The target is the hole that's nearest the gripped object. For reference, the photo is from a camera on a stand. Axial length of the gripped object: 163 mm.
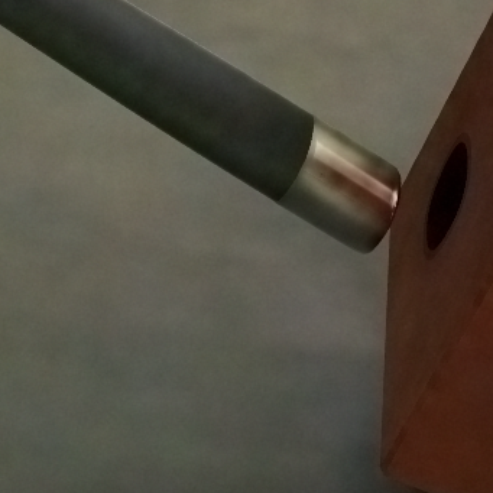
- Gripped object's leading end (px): (382, 212)
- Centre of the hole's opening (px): (446, 196)
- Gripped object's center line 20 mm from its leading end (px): (236, 130)
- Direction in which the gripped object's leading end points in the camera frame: [0.86, 0.49, 0.14]
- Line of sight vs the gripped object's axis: 75°
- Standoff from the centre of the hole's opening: 6 mm
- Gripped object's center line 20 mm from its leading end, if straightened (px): (224, 150)
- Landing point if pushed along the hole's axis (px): (432, 232)

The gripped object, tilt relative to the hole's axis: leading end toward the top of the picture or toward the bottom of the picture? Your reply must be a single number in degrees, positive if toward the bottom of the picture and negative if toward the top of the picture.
8

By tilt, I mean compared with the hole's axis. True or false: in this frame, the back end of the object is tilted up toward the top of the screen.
True

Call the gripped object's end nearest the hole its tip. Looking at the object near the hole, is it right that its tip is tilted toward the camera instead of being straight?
No

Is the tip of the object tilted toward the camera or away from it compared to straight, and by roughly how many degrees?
Away from the camera, 4°

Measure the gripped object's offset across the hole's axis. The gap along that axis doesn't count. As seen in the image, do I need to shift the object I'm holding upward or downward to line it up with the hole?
upward
